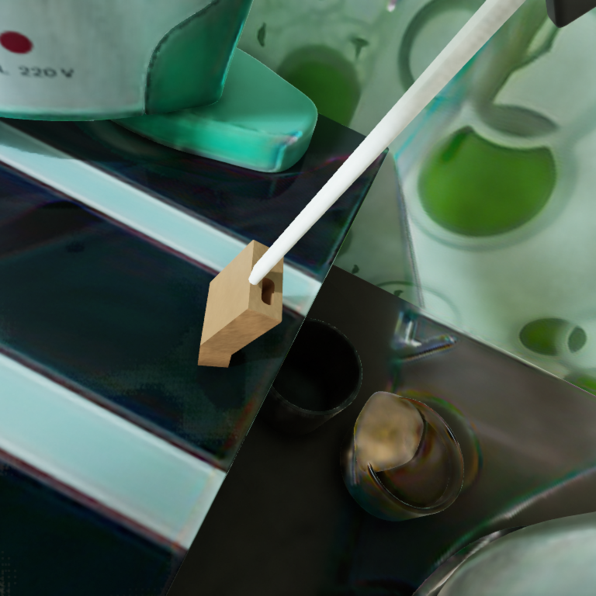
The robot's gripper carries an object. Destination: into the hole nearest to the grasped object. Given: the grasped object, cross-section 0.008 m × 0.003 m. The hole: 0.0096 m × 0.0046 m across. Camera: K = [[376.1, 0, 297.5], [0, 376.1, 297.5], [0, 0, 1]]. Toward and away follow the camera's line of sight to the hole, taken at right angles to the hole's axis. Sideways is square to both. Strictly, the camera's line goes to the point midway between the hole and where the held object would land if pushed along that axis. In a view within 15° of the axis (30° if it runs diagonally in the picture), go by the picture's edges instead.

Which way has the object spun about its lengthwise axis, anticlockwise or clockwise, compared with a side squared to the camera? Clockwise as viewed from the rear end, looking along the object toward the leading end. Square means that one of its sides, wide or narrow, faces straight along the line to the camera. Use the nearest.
anticlockwise

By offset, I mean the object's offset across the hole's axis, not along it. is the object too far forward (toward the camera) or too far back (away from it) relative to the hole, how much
too far forward, 2 mm

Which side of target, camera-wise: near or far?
Near.

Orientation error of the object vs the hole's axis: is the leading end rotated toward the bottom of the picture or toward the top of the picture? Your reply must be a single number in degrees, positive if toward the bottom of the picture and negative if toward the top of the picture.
4.5

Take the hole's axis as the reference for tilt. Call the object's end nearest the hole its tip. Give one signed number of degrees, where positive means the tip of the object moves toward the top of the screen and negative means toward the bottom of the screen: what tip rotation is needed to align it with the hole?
4.5

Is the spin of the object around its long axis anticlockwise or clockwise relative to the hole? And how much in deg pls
clockwise, 14.9°

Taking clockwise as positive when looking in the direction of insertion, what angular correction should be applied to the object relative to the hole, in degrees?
-14.9°

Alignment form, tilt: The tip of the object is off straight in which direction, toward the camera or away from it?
The tip is off straight by 2.8° away from the camera.

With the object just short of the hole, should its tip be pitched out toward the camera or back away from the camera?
Out toward the camera

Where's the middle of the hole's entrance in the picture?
(268, 291)

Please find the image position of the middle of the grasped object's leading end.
(255, 274)

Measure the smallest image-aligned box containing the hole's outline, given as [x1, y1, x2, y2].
[261, 277, 274, 305]

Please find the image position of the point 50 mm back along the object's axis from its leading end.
(367, 151)

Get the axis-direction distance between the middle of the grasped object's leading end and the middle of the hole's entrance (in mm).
2 mm

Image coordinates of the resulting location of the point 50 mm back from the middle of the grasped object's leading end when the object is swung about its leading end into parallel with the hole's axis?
(383, 164)

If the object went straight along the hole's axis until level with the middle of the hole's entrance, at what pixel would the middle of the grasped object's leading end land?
(251, 278)

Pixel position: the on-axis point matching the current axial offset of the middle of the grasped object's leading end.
(272, 287)

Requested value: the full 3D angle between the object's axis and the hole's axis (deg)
5.3°
